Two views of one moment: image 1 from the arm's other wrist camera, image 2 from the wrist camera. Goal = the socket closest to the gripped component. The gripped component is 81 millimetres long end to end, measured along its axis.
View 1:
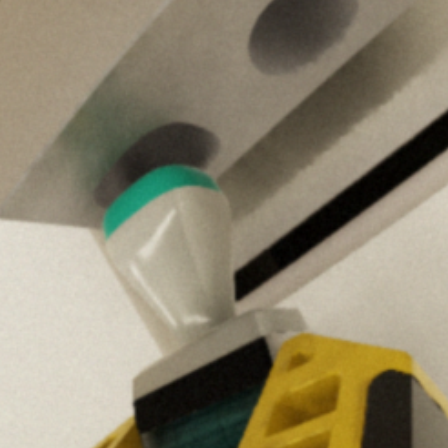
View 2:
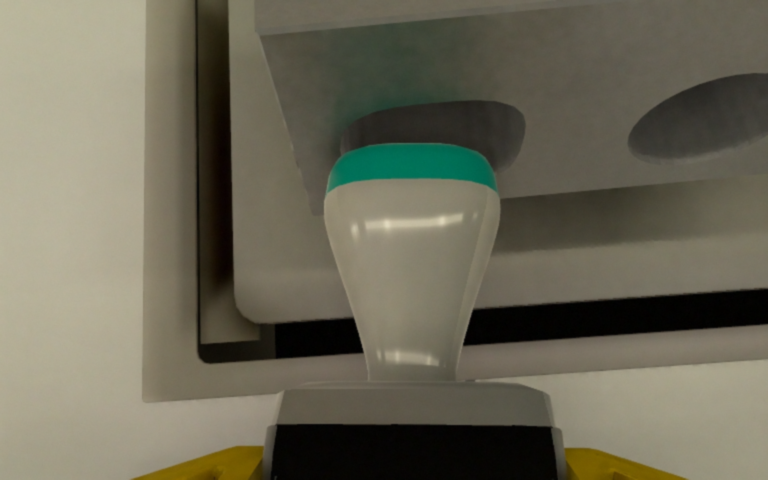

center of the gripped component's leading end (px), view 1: (153, 190)
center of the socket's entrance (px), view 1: (158, 171)
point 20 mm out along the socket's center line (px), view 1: (195, 242)
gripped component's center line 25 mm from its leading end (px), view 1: (191, 287)
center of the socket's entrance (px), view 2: (432, 150)
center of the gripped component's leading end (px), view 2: (411, 166)
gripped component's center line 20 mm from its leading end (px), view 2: (411, 279)
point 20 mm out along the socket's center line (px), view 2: (446, 261)
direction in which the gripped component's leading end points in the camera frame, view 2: [0.01, -0.91, 0.42]
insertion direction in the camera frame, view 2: [-0.08, -0.91, 0.41]
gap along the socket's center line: 2.6 mm
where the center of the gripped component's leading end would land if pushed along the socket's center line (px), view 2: (409, 153)
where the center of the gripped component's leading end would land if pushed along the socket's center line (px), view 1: (148, 182)
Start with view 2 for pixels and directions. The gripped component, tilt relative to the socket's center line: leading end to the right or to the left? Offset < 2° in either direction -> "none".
right
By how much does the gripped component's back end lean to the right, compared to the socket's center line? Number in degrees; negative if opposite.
-5
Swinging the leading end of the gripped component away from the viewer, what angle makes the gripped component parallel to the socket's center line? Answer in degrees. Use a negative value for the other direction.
-1
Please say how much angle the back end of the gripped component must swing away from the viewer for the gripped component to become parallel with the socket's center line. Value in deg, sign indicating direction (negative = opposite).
1
